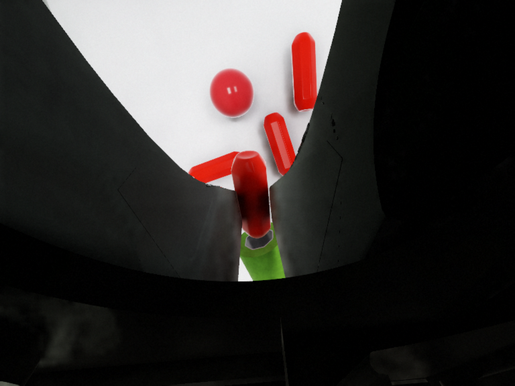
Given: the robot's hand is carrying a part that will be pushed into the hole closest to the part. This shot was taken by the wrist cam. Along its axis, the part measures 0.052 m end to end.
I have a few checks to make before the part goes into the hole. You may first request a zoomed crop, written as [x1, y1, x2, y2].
[150, 130, 310, 290]
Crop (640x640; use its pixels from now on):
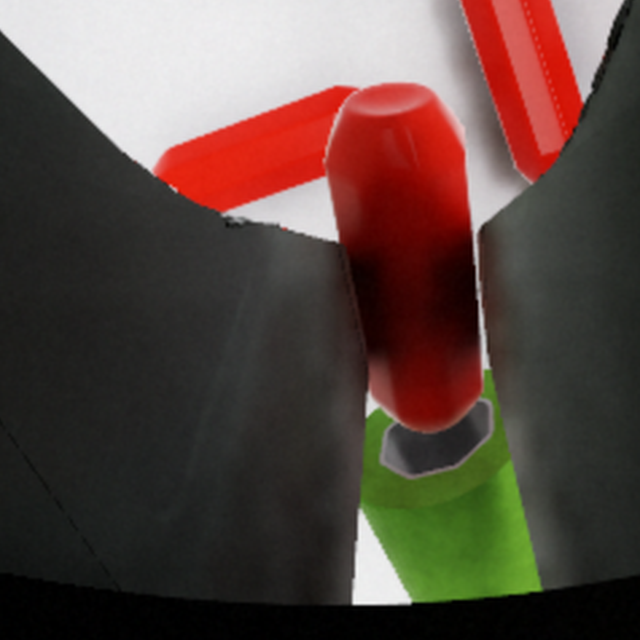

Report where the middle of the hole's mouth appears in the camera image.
[436, 432]

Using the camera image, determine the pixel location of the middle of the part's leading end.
[430, 406]

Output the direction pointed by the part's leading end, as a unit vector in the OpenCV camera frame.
[0.10, 0.82, 0.57]

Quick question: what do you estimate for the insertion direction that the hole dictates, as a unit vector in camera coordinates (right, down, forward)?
[0.35, 0.84, 0.41]

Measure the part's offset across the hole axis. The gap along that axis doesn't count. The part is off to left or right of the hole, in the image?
Right

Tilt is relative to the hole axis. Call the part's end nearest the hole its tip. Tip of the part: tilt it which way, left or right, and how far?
12° to the right

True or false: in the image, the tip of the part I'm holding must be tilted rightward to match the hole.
True

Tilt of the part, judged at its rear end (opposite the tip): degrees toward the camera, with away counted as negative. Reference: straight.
13°

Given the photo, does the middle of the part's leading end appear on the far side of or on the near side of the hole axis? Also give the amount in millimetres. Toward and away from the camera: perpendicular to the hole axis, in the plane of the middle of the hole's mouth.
4 mm to the near side
